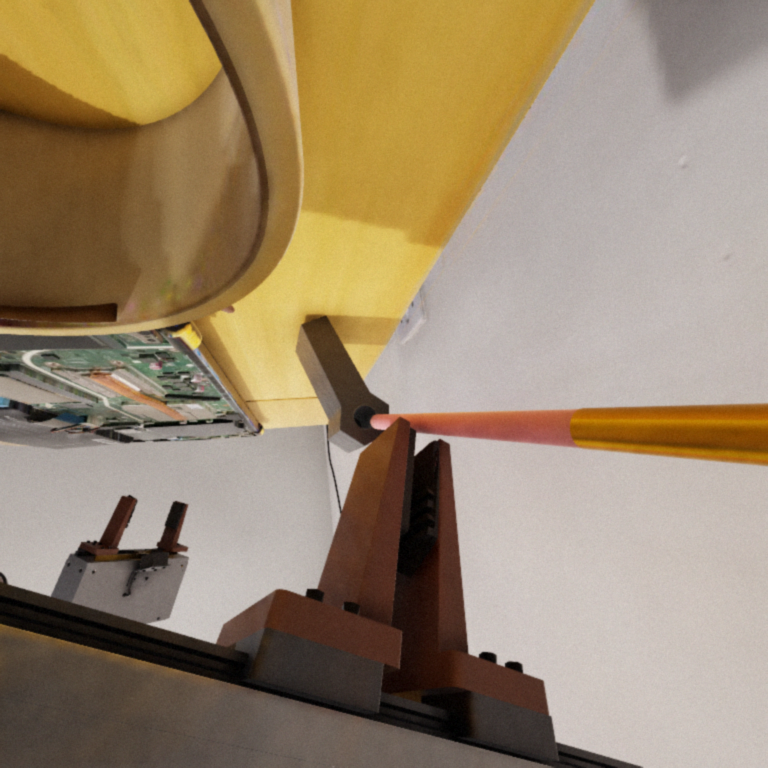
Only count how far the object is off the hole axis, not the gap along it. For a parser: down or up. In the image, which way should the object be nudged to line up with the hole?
up
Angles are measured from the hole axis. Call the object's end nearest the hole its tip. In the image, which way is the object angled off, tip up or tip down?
Tip up
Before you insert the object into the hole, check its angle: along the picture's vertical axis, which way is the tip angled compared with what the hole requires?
Up
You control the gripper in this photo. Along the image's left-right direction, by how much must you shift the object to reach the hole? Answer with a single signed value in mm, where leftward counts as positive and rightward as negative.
+3.4 mm
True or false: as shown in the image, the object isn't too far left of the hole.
True
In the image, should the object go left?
Yes
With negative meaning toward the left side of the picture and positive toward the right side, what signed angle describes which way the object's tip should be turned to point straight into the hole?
+4.3°
